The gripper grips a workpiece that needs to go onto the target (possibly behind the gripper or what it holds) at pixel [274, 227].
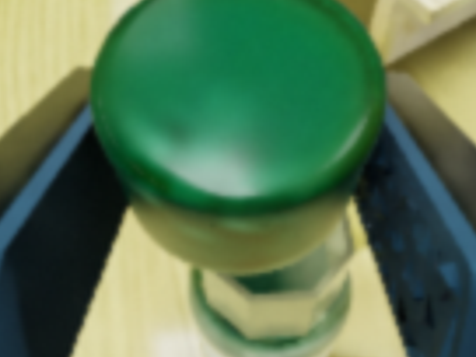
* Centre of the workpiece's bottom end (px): (239, 165)
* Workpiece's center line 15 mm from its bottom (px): (238, 109)
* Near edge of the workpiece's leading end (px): (231, 275)
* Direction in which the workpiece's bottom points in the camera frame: [0.00, 0.47, 0.88]
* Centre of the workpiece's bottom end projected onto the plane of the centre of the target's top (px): (239, 225)
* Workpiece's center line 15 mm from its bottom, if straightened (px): (239, 101)
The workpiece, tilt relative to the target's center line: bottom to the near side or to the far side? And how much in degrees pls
4.8° to the far side
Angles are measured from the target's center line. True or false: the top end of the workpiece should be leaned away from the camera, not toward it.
True
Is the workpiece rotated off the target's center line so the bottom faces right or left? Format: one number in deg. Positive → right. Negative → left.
0.0
